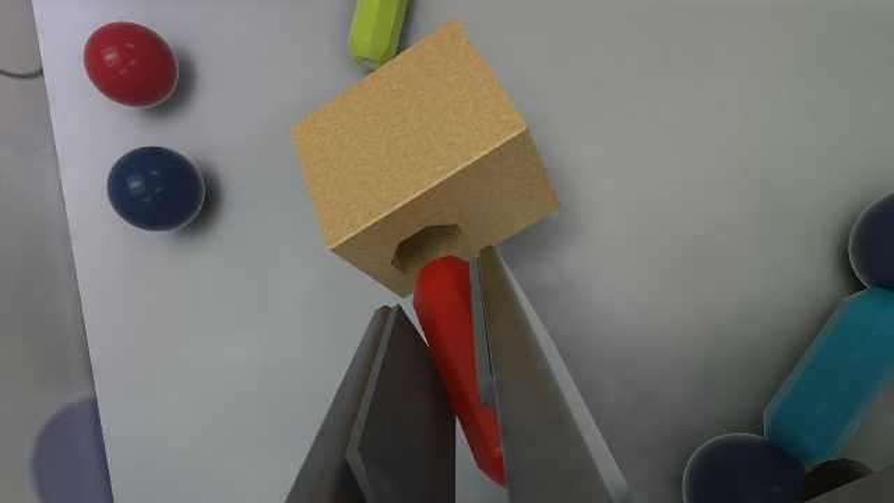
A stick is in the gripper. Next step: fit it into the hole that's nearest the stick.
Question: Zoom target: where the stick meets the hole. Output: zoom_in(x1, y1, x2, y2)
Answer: zoom_in(340, 180, 520, 360)
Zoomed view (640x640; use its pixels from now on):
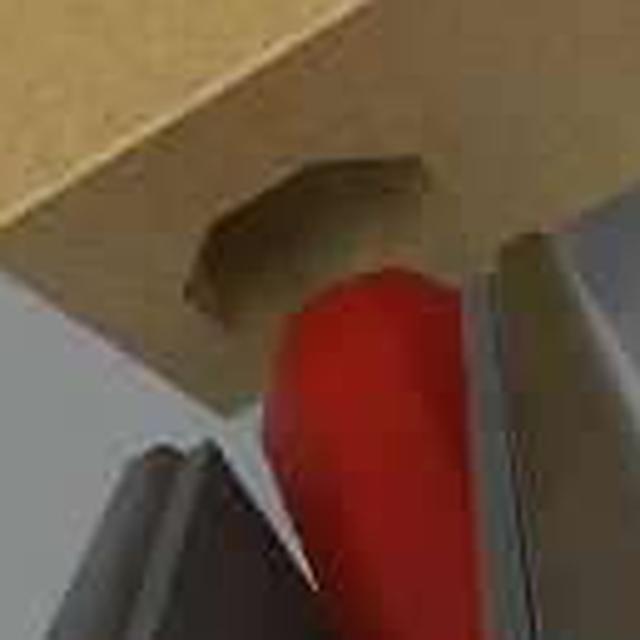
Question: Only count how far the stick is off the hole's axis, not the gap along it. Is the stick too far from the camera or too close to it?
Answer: Too far from the camera, by 3.9 mm.
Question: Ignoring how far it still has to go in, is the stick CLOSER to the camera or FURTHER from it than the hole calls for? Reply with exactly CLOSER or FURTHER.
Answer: FURTHER
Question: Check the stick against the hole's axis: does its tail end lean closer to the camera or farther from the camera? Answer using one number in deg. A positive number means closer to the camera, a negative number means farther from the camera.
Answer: -4
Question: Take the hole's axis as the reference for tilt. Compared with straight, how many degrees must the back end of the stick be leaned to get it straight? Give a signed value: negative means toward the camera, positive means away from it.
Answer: -4°
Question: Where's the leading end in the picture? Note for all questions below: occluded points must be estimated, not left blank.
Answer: [353, 313]
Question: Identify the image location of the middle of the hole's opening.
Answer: [322, 248]
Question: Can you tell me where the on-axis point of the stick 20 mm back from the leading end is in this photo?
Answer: [471, 575]
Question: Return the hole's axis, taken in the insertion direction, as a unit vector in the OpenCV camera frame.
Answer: [-0.36, -0.78, 0.52]
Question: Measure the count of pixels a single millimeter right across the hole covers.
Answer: 15.0
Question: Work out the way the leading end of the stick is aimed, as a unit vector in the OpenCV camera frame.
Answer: [-0.37, -0.80, 0.46]
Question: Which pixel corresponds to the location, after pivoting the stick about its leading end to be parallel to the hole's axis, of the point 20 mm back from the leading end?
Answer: [466, 570]
